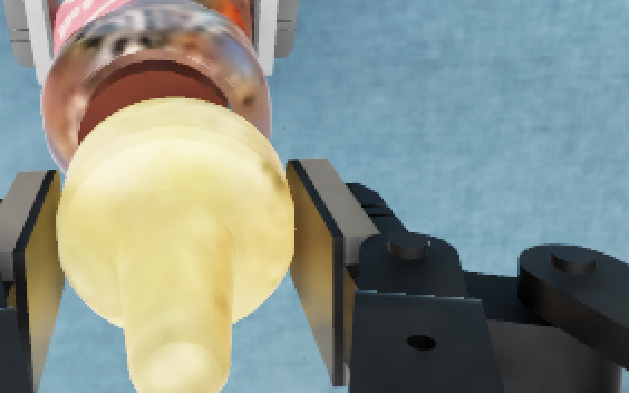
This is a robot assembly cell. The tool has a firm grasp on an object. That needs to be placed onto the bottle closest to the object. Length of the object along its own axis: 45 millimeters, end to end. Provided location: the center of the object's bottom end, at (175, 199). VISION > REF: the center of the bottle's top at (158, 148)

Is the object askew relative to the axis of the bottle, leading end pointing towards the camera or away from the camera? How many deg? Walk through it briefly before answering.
Leading end at (175, 199)
30 mm back along its center line: (178, 296)
If it were straight, that would be at (181, 291)
The difference has a component of 4.0 px away from the camera
At about 5.79 px/mm, that's 4.0 / 5.79 = 0.7 mm
Its rear end leans asin(0.7 / 30) = 1° that way, so its leading end points towards the camera
Answer: 1° towards
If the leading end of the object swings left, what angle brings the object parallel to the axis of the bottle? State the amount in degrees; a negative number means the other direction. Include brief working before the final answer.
Leading end at (175, 199)
30 mm back along its center line: (178, 296)
If it were straight, that would be at (181, 291)
The difference has a component of 3.3 px left
At about 6.62 px/mm, that's 3.3 / 6.62 = 0.5 mm
Its rear end leans asin(0.5 / 30) = 1° that way, so its leading end points right
Answer: 1
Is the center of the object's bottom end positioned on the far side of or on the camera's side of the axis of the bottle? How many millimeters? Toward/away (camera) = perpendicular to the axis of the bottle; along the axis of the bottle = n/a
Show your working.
Leading end at (175, 199), bottle at (158, 148)
Gap along the axis ≈ 30.7 mm
Pushed straight on, it lands at (170, 135)
Its miss has a component of 12.5 px towards the camera
Scale that way ≈ 4.13 px/mm
Offset = 12.5 / 4.13 = 3.0 mm
Answer: 3.0 mm to the camera's side
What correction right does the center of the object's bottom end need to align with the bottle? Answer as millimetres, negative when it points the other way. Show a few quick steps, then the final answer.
Leading end at (175, 199), bottle at (158, 148)
Gap along the axis ≈ 30.7 mm
Pushed straight on, it lands at (170, 135)
Its miss has a component of 12.9 px right
Scale that way ≈ 4.45 px/mm
Offset = 12.9 / 4.45 = 2.9 mm
Answer: -2.9
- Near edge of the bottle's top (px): (153, 71)
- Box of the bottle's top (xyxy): [77, 72, 238, 221]
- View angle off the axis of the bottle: 24°
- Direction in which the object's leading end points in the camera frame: [-0.03, -0.29, 0.96]
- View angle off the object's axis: 29°
